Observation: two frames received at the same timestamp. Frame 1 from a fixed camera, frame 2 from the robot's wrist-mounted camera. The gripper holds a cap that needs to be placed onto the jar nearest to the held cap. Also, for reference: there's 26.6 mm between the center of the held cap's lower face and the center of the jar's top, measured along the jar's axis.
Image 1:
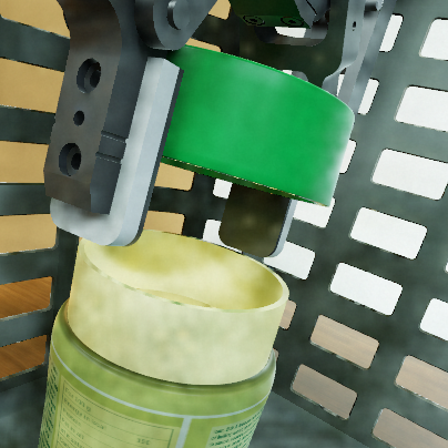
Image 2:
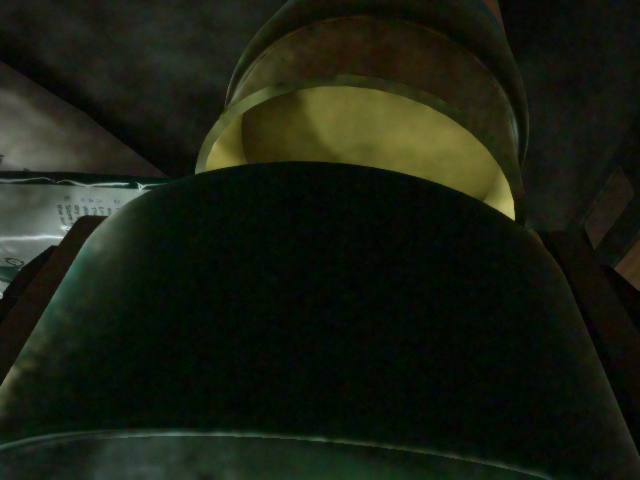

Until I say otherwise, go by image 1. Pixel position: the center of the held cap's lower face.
(204, 172)

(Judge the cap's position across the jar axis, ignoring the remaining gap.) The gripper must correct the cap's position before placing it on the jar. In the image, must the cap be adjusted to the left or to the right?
To the right

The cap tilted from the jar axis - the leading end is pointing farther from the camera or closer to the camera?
closer

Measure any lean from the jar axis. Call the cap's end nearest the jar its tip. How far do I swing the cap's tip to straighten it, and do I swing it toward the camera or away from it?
9°, away from the camera

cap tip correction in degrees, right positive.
2

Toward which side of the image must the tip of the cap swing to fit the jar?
Right

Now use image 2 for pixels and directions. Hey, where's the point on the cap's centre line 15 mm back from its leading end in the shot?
(308, 465)

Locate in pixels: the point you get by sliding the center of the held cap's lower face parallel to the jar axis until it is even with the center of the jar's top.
(346, 227)

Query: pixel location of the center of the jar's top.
(348, 229)

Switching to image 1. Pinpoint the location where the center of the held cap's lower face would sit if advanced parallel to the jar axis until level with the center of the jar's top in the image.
(182, 262)

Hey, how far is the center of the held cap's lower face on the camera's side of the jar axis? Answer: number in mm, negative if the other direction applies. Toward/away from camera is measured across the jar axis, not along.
0.0

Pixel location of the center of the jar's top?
(185, 263)

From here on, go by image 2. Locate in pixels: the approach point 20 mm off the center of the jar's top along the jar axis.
(327, 318)

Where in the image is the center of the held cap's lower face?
(316, 354)

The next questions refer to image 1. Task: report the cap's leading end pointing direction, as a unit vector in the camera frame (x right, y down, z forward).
[-0.27, 0.95, 0.17]

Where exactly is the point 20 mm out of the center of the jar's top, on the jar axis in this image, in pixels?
(201, 196)

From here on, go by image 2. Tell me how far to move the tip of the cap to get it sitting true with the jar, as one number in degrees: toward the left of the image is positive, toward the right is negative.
-8°

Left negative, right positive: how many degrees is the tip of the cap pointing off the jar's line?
-8°

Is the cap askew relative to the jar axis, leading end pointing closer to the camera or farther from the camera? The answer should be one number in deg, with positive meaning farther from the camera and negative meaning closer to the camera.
4

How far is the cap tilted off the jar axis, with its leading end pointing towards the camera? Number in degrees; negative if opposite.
-4
